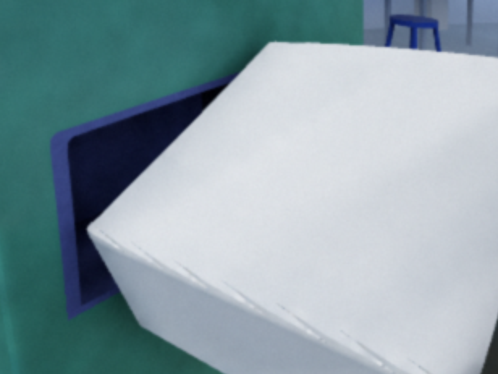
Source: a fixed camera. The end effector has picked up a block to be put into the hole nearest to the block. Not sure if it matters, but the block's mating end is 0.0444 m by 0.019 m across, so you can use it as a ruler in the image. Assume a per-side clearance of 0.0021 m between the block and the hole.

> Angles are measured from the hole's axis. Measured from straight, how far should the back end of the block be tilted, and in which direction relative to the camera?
4°, away from the camera
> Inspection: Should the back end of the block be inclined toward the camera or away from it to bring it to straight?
The back end should be inclined 4° away from the camera.
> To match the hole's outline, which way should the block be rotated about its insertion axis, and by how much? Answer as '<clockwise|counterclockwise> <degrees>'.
clockwise 22
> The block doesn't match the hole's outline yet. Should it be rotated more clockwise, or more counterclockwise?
It should be rotated more clockwise.
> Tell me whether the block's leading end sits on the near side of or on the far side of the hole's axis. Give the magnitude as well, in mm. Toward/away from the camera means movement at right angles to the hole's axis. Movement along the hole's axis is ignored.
Near side, 0.6 mm
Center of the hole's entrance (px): (200, 169)
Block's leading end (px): (210, 172)
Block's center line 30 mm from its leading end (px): (403, 220)
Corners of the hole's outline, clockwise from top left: (66, 139), (284, 64), (280, 189), (81, 306)
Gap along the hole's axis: 2.2 mm
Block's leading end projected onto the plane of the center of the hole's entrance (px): (198, 168)
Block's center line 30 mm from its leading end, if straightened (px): (402, 237)
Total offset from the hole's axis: 0.6 mm
